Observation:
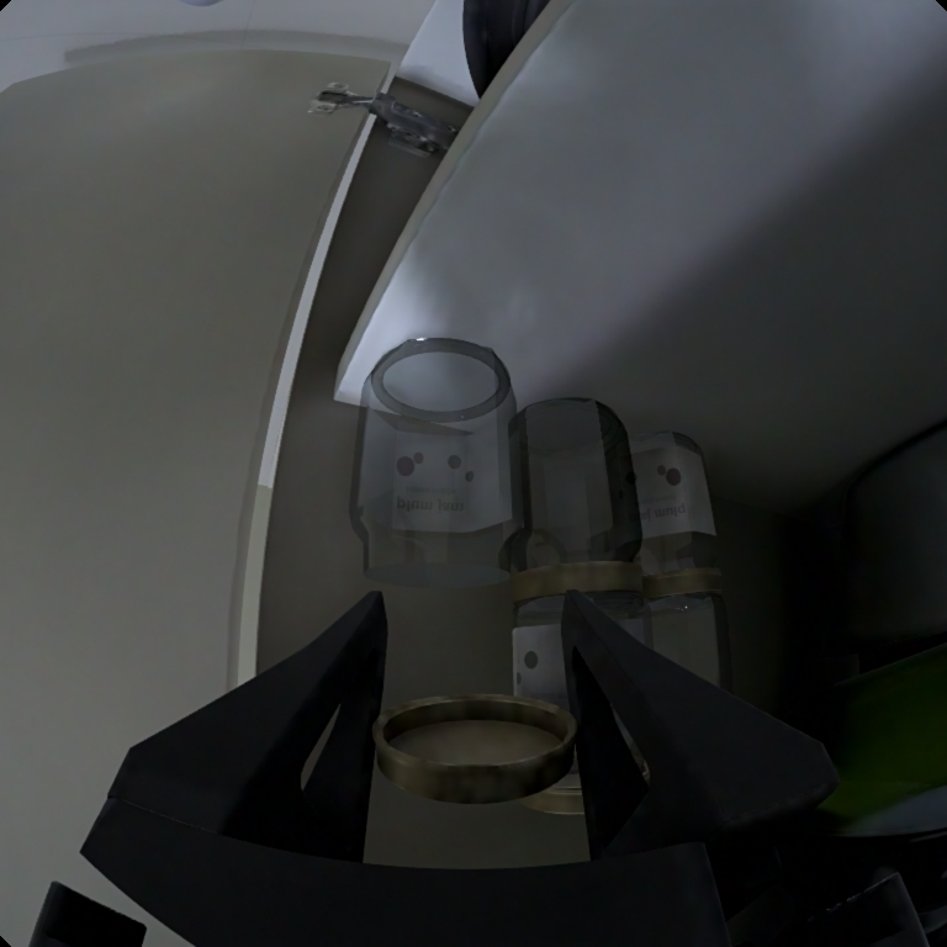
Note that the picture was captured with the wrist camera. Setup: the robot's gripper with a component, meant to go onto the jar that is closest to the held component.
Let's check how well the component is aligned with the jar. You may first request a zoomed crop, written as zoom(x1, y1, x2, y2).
zoom(160, 380, 630, 850)
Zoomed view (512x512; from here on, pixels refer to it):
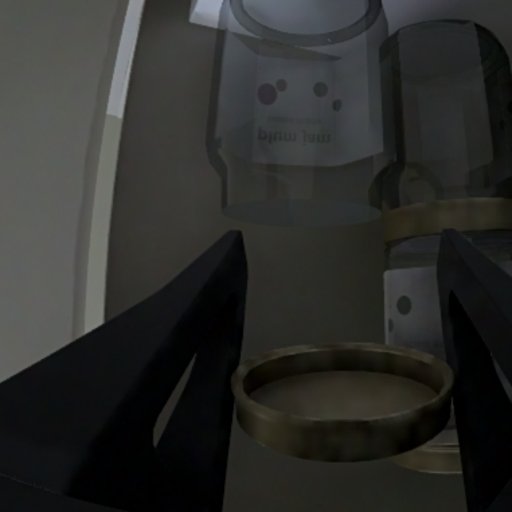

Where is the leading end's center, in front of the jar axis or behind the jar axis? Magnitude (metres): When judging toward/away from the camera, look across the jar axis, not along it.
0.015 m in front

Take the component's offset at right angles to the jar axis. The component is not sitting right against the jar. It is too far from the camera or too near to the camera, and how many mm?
Too near to the camera, by 15 mm.

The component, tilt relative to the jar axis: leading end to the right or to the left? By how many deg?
1° left

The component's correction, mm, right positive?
-10 mm

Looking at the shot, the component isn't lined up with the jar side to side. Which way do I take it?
Left

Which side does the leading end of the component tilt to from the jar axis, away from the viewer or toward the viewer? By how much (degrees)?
13° toward

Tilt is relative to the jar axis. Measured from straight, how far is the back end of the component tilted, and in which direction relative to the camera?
13°, away from the camera
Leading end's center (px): x=343, y=373
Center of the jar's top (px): x=301, y=215
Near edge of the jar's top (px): x=298, y=199
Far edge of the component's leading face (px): x=338, y=341
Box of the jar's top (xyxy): [221, 199, 382, 227]
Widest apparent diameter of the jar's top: 161 px
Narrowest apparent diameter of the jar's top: 28 px
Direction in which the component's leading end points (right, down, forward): [-0.01, -0.98, 0.18]
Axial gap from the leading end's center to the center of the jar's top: 0.038 m
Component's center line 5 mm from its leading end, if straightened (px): x=343, y=395
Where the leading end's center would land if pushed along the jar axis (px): x=341, y=204
